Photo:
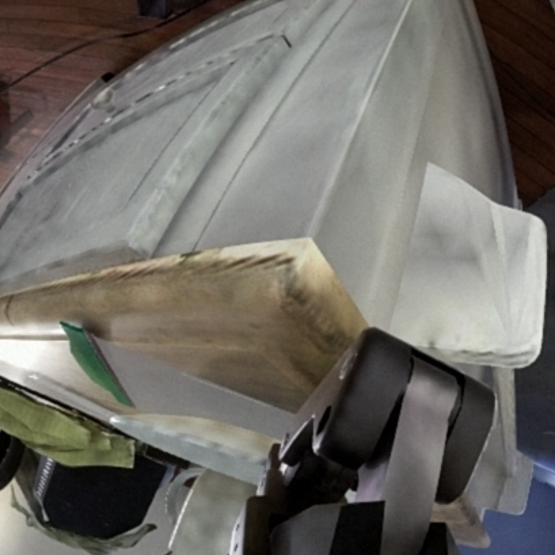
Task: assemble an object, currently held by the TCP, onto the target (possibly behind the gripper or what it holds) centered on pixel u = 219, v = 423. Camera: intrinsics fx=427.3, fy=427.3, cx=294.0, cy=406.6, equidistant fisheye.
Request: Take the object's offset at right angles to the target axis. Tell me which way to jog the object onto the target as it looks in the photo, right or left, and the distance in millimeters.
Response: Left, 27.7 millimeters
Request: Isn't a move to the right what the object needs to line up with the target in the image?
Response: No
